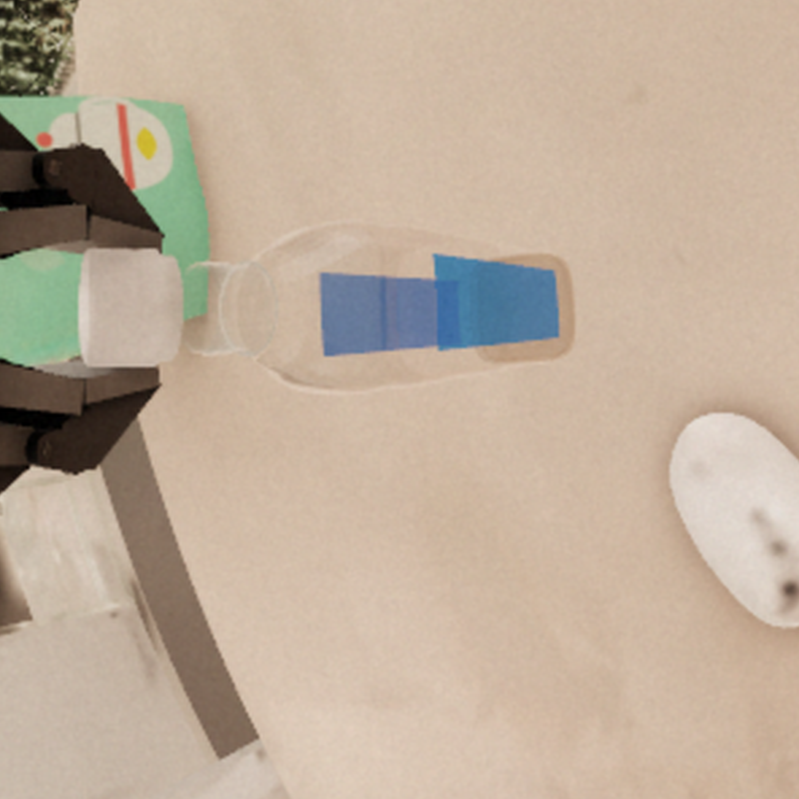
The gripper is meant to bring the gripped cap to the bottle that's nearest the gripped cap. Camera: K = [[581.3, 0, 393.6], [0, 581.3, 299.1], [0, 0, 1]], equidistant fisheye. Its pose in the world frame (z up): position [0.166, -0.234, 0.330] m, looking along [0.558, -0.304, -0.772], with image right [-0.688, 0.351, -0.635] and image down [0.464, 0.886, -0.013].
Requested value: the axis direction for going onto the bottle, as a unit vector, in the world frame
[0.00, 0.00, -1.00]
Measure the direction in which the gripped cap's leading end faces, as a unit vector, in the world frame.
[-0.21, 0.12, -0.97]
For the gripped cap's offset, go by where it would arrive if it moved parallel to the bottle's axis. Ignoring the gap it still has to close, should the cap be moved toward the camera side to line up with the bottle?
Yes
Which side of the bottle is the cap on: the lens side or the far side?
the far side
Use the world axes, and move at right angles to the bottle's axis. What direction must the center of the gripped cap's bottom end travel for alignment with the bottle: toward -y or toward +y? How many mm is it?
1.2 mm +y
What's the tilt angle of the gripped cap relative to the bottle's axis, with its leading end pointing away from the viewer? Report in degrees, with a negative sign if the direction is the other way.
-14
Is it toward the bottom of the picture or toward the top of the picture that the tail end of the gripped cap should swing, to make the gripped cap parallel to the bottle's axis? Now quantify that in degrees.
1° down
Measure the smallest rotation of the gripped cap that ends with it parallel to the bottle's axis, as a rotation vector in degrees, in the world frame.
[-7, -12, 0]
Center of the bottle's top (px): [201, 308]
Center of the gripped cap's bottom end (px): [169, 308]
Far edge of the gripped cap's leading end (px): [158, 308]
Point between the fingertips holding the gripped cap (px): [120, 308]
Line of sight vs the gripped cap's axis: 76°
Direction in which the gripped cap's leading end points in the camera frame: [0.81, 0.02, 0.59]
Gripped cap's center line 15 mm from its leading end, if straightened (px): [121, 307]
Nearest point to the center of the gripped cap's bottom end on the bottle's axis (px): [174, 308]
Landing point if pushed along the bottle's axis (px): [196, 308]
